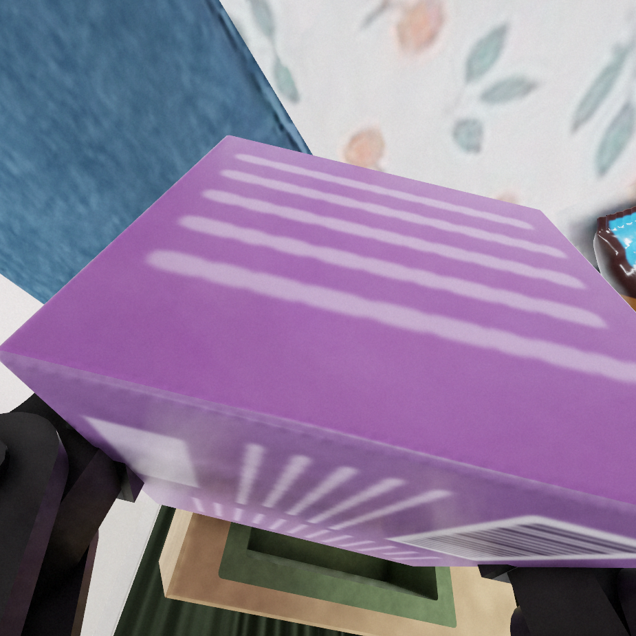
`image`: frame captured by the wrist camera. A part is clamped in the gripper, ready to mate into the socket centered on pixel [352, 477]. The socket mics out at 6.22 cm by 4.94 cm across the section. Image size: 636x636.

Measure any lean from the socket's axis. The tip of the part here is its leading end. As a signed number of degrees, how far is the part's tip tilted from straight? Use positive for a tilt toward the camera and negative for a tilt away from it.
-11°
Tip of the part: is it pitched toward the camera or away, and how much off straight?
Away, 11°
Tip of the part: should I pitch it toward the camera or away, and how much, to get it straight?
Toward, 11°
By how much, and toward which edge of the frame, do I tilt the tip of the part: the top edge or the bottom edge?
11° toward the top edge
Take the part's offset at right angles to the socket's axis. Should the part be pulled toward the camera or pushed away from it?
pushed
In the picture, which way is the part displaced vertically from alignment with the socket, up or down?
Up
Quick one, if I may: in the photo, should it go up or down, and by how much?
Down, 16.5 mm
